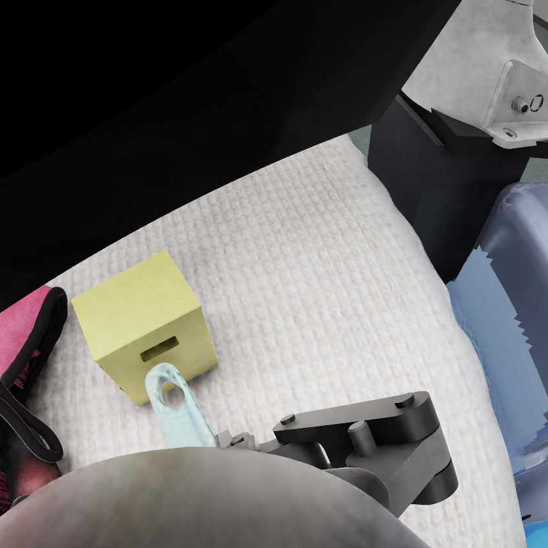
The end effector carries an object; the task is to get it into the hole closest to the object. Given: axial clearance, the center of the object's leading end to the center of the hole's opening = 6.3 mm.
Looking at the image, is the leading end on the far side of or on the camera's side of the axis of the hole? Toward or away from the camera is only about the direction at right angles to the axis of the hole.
Far side

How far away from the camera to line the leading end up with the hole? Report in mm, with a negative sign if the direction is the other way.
-5.7

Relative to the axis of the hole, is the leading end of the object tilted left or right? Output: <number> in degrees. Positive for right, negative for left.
1

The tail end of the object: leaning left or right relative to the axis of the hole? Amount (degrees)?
1° left

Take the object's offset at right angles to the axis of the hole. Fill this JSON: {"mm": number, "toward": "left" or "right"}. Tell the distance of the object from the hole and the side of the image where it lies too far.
{"mm": 4.6, "toward": "left"}

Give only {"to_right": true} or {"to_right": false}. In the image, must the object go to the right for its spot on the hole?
{"to_right": true}
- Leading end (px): (158,368)
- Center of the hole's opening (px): (159,349)
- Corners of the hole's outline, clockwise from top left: (138,354), (175,335), (179,344), (144,362)
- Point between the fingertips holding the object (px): (203,470)
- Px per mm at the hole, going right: 2.0
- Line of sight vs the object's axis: 61°
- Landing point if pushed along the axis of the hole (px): (153,358)
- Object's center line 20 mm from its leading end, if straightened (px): (174,400)
